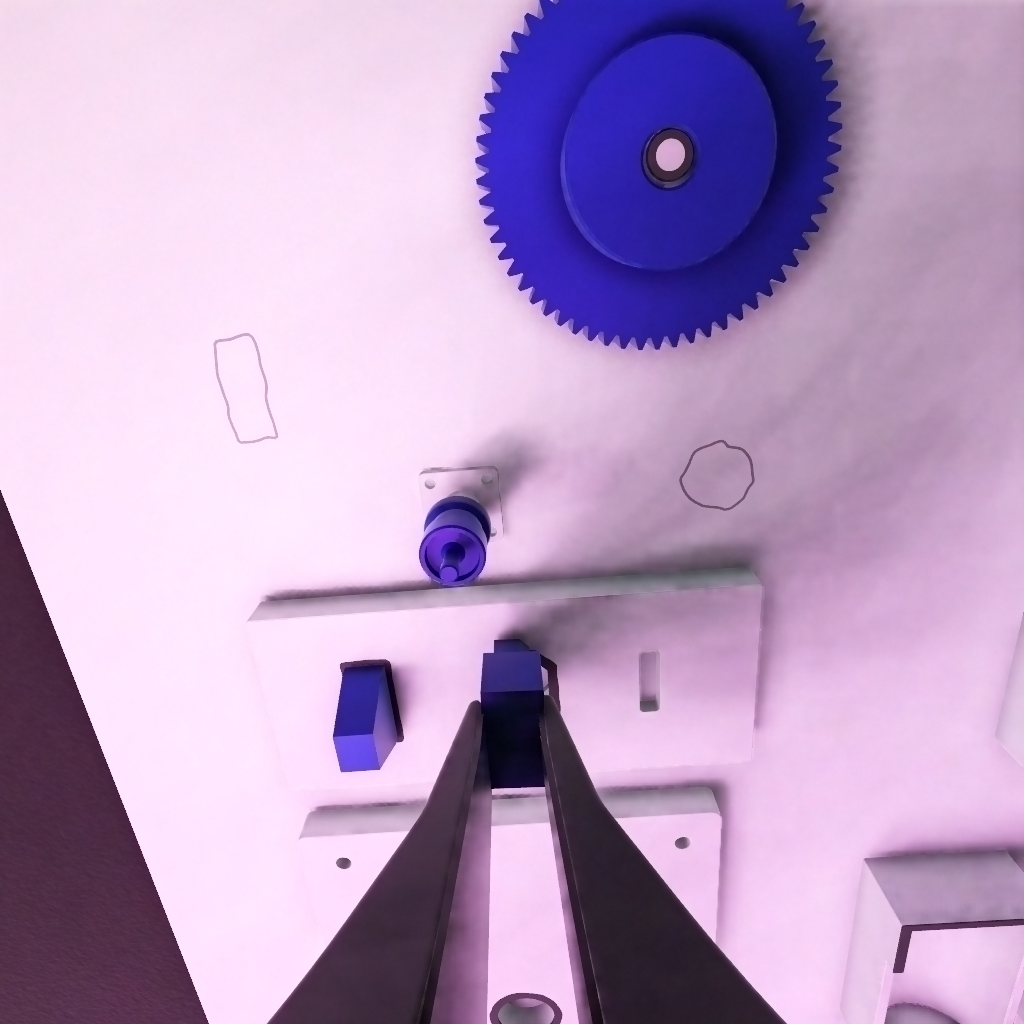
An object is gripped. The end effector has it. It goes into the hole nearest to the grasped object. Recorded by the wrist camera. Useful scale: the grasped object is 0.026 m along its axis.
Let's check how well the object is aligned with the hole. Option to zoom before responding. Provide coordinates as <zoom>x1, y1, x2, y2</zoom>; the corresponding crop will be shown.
<zoom>370, 570, 610, 810</zoom>
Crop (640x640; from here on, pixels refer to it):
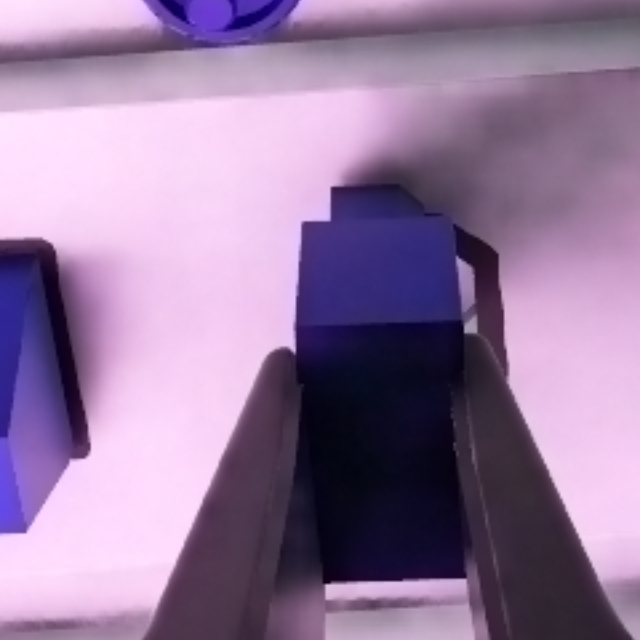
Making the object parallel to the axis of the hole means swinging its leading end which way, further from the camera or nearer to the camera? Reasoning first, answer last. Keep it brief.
Leading end at (380, 272)
20 mm back along its center line: (383, 404)
If it were straight, that would be at (380, 431)
The difference has a component of 25.7 px nearer to the camera
At about 10.77 px/mm, that's 25.7 / 10.77 = 2.4 mm
Its back end leans asin(2.4 / 20) = 7° that way, so its leading end points further from the camera
Answer: nearer
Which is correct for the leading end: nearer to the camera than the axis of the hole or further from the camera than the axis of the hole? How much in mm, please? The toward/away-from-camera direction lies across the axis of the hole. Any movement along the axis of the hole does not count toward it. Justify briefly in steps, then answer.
Leading end at (380, 272), hole at (423, 325)
Gap along the axis ≈ 2.1 mm
Pushed straight in, it lands at (380, 258)
Its miss has a component of 68.0 px nearer to the camera
Scale that way ≈ 9.53 px/mm
Offset = 68.0 / 9.53 = 7.1 mm
Answer: 7.1 mm nearer
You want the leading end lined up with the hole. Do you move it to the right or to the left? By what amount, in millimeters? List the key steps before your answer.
Leading end at (380, 272), hole at (423, 325)
Gap along the axis ≈ 2.1 mm
Pushed straight in, it lands at (380, 258)
Its miss has a component of 41.0 px to the left
Scale that way ≈ 11.42 px/mm
Offset = 41.0 / 11.42 = 3.6 mm
Answer: 3.6 mm right
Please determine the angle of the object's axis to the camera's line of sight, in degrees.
29
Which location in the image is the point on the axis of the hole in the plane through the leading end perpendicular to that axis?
(423, 340)
